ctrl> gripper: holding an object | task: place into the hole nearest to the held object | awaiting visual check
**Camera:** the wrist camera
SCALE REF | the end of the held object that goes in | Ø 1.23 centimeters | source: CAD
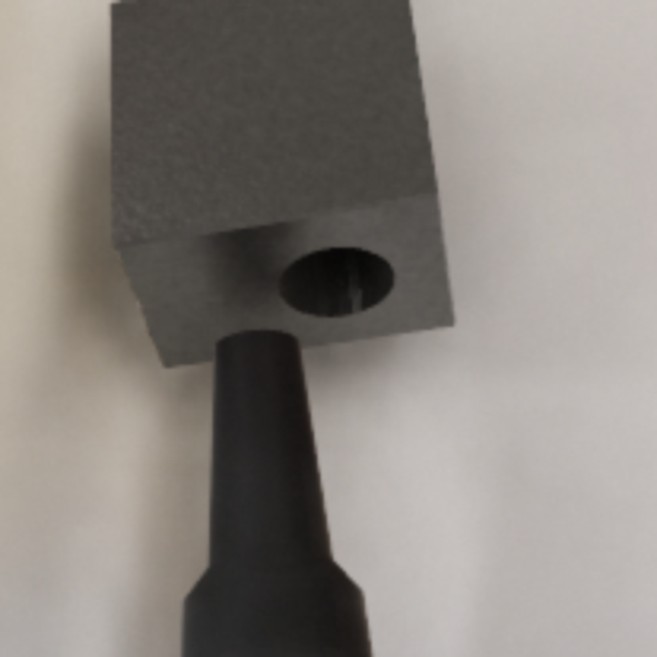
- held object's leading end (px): [256, 345]
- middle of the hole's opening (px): [336, 283]
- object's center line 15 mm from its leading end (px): [264, 469]
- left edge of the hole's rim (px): [278, 288]
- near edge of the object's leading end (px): [254, 329]
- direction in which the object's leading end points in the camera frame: [-0.04, -0.94, 0.33]
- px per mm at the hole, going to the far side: 5.1
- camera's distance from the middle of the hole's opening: 19.3 cm
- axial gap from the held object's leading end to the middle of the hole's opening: 5.9 mm
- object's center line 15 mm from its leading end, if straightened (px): [264, 456]
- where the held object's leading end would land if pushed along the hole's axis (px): [254, 304]

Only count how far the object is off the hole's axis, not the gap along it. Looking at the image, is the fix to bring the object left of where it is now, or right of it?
The fix is to bring it right.

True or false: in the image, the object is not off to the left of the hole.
False

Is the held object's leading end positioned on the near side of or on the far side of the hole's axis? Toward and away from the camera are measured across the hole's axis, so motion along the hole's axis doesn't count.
far side

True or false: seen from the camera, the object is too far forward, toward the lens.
False

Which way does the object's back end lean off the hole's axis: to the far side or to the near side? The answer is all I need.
far side

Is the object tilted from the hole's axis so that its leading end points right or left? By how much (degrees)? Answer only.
right, 1 deg
